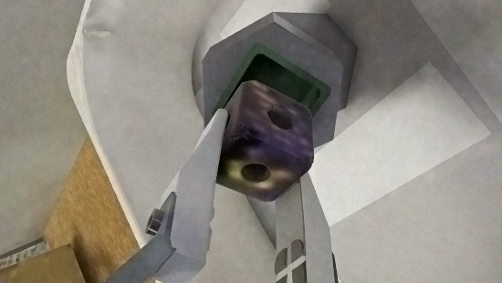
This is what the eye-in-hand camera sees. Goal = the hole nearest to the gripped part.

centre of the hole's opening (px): x=270, y=103
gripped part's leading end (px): x=261, y=115
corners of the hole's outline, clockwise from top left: x=257, y=50, x=323, y=91, x=280, y=149, x=218, y=114
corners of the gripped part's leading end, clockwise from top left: x=247, y=73, x=313, y=107, x=273, y=149, x=213, y=122
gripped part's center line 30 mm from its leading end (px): x=256, y=165
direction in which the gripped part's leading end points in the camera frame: [0.09, -0.71, 0.70]
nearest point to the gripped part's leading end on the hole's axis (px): x=270, y=116
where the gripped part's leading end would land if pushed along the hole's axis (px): x=261, y=102

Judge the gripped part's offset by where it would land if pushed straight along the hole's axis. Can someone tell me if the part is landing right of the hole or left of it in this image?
It's landing left of it.

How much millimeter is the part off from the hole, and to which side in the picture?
4 mm to the left

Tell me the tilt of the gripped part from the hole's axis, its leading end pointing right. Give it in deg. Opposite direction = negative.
+3.5

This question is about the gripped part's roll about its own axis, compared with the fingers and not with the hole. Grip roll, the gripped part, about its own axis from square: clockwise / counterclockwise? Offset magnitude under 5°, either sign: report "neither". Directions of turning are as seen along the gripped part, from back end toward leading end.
neither

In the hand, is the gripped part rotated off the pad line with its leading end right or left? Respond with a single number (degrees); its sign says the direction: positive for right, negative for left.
+0.4

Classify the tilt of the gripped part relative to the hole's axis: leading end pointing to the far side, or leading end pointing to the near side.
near side

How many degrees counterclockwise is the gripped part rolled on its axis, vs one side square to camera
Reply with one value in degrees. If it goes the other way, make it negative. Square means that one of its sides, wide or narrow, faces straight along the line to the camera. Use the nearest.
-26.6

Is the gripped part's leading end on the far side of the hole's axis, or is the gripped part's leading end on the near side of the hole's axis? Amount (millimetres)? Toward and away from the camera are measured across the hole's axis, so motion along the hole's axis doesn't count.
0 mm
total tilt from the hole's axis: 19.4°
